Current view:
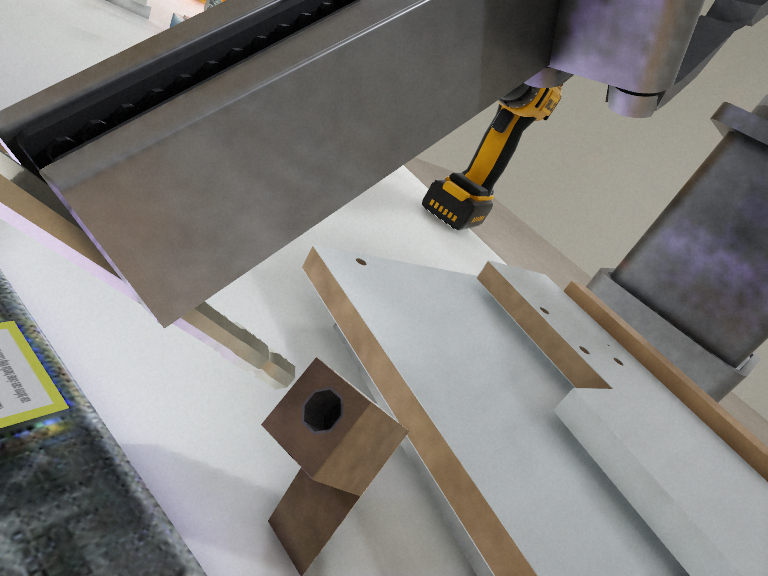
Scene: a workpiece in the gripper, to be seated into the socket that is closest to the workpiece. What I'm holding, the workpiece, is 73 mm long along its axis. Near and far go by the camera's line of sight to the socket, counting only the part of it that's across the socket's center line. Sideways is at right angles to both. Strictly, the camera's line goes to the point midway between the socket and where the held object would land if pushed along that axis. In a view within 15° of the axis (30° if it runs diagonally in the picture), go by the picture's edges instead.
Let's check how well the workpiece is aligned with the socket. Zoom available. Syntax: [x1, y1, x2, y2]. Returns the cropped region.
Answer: [160, 260, 380, 480]
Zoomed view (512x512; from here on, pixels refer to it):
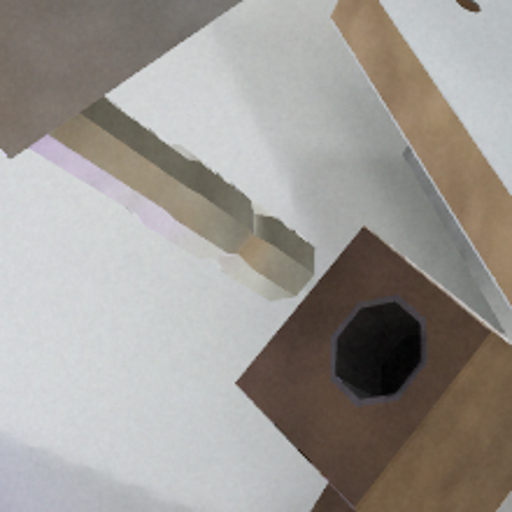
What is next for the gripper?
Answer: Tilt the workpiece's tail end 5° further from the camera, pivoting on its leading end. Shift the workpiece 1.8 mm toward the bottom of the picture and 1.5 mm nearer to the camera. Then push it straight in.
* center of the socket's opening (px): (377, 349)
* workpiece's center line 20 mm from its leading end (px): (161, 184)
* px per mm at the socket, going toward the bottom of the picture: 10.5
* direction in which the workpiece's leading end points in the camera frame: [0.27, 0.45, 0.85]
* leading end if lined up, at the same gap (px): (283, 292)
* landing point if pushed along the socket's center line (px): (376, 326)
